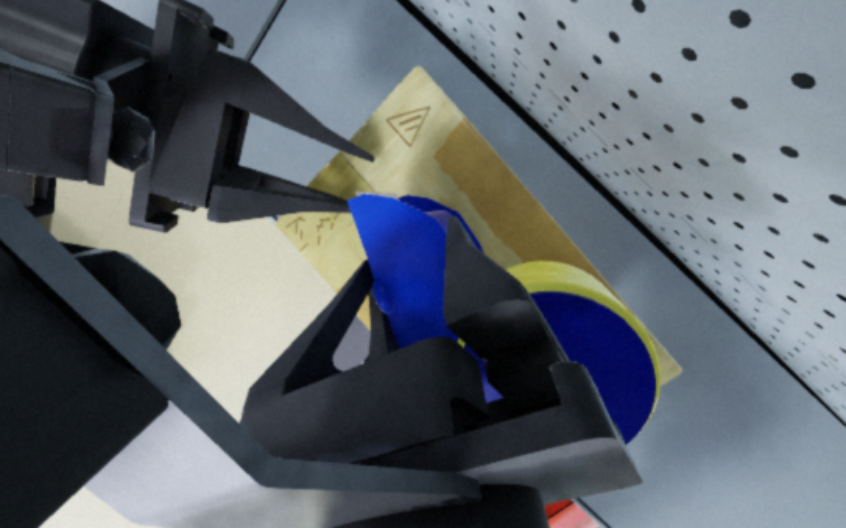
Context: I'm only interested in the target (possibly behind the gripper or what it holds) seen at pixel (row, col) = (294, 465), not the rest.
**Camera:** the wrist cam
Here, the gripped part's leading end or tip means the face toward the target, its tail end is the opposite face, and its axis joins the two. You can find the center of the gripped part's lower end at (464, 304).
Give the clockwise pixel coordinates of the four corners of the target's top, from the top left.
(418, 64), (684, 374), (503, 479), (273, 224)
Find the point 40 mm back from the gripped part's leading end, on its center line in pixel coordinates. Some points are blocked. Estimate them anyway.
(452, 329)
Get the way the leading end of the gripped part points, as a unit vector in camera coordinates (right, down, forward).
[0.22, -0.18, 0.96]
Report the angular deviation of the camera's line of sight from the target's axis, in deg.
19 degrees
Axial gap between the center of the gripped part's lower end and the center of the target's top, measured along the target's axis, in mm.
Unclear at this size: probably 9 to 32 mm. A closer look would settle it.
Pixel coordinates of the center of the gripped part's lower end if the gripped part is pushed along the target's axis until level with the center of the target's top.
(467, 295)
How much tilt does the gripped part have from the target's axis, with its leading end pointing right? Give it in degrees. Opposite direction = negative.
4
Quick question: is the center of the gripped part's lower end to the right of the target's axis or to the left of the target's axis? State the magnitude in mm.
right, 0.9 mm
